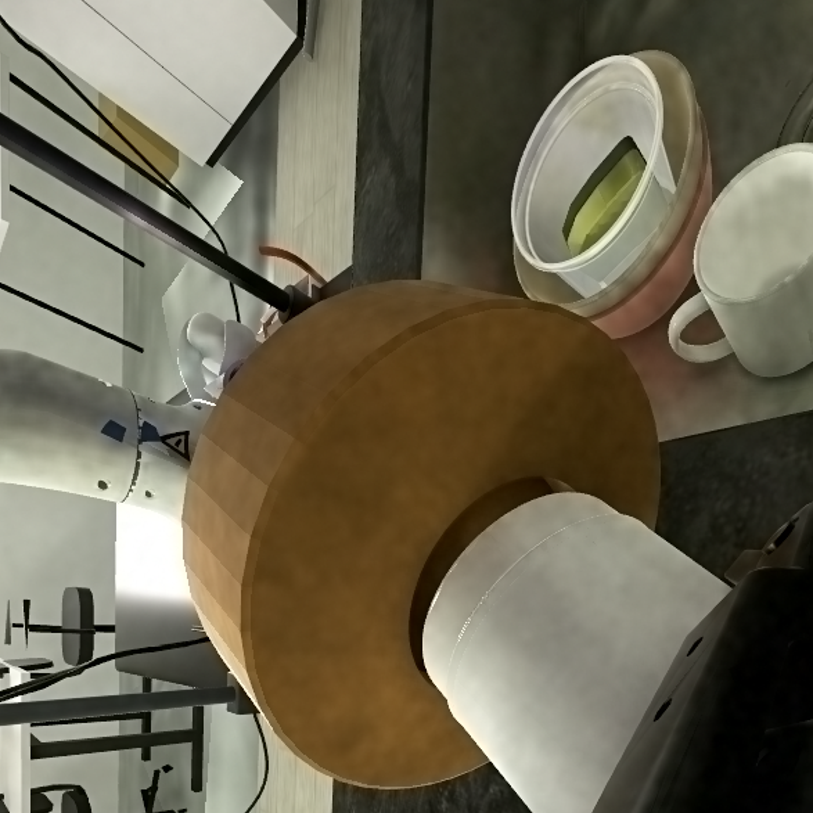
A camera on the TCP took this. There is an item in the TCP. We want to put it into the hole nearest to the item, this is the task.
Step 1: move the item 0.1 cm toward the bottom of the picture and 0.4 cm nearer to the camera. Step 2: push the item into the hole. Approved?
Not yet. That move goes the wrong way. Swing the item's tail end 8° toward the top of the picture and 4° nearer to the camera, pivoting on its leading end. Move the item 0.1 cm toward the bottom of the picture and 0.4 cm further from the camera. Then slide it straight in.
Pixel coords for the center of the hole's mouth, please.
(516, 599)
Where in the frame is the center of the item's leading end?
(526, 602)
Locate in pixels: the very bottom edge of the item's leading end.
(453, 689)
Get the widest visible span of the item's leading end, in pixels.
241 px
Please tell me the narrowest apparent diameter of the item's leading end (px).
139 px
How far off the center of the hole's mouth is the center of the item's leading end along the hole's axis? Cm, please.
0.7 cm
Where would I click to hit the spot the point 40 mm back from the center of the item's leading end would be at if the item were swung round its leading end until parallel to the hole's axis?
(637, 675)
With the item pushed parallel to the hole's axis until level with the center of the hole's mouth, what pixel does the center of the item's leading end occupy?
(511, 591)
